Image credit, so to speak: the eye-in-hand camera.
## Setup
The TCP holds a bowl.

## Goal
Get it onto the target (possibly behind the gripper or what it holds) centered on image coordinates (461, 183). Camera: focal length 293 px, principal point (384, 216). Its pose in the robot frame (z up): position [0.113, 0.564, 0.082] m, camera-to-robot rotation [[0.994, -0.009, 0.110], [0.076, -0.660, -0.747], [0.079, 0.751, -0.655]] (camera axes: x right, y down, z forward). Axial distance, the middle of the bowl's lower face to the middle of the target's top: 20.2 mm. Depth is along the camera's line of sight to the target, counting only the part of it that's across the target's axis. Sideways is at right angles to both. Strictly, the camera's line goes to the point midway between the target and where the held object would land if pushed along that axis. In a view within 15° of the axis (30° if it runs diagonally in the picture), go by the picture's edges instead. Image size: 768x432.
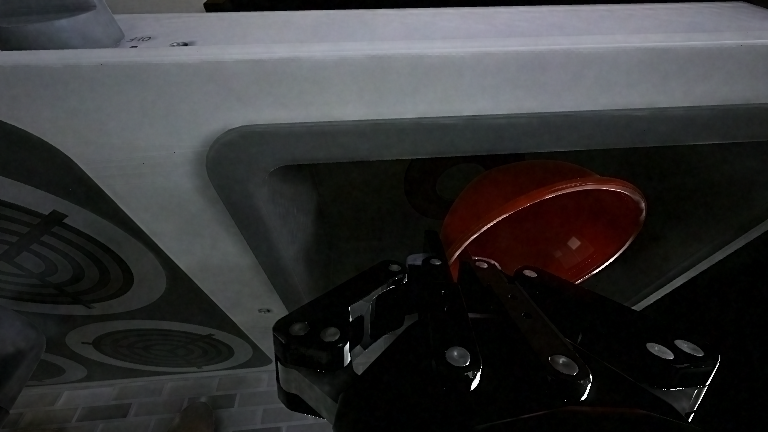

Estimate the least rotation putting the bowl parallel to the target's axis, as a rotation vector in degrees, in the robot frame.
[3, -5, 0]
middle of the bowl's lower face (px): (494, 196)
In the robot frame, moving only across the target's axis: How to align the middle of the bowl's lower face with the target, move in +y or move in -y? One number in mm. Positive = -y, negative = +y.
7.3
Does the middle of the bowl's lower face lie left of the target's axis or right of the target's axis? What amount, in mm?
16.9 mm right
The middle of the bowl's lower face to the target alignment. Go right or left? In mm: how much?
16.9 mm left
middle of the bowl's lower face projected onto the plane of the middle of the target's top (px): (485, 176)
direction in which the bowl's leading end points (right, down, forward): [-0.17, -0.71, 0.69]
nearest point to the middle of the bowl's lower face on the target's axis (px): (469, 203)
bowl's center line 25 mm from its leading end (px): (512, 223)
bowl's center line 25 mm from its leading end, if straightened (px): (508, 225)
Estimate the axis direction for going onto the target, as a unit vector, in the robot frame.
[0.00, 0.00, -1.00]
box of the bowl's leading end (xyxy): [455, 162, 534, 223]
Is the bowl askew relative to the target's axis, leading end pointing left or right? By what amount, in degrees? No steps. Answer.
6° left
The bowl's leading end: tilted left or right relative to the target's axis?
left
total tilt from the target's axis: 6°
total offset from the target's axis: 17.1 mm
